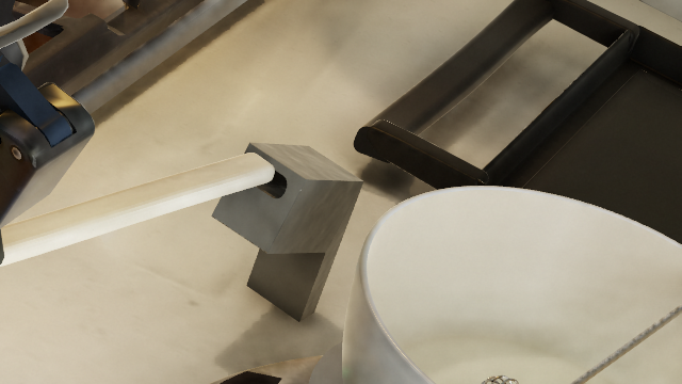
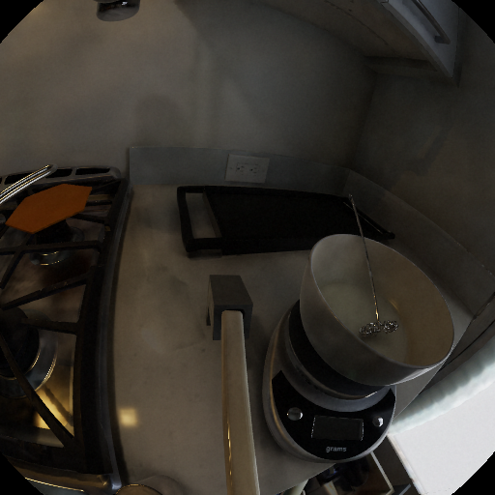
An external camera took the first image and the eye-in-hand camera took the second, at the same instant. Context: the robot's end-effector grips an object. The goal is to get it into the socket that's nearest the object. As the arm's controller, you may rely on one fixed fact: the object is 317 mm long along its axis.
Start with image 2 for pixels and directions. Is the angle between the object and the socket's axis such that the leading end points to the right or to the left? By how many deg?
Right, 11°

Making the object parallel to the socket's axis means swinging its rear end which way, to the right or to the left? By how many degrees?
Right, 11°

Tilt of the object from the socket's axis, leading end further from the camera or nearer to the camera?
Nearer

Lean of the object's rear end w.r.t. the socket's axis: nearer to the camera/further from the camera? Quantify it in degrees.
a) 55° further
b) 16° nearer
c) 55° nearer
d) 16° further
d

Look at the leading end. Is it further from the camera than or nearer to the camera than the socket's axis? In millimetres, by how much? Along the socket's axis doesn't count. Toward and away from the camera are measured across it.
Nearer, 6.0 mm
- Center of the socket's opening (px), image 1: (269, 181)
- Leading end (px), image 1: (264, 165)
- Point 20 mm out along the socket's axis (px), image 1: (247, 180)
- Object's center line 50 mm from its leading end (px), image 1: (180, 192)
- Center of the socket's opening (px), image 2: (234, 314)
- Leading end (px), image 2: (231, 312)
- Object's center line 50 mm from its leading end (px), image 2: (234, 376)
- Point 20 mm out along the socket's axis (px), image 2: (239, 330)
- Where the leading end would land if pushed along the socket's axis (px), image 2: (230, 308)
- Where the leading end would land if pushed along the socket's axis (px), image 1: (269, 165)

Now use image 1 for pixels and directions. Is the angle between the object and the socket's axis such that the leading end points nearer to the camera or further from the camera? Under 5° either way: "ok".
Nearer

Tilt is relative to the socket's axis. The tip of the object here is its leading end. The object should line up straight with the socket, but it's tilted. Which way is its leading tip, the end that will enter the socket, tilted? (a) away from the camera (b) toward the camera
b
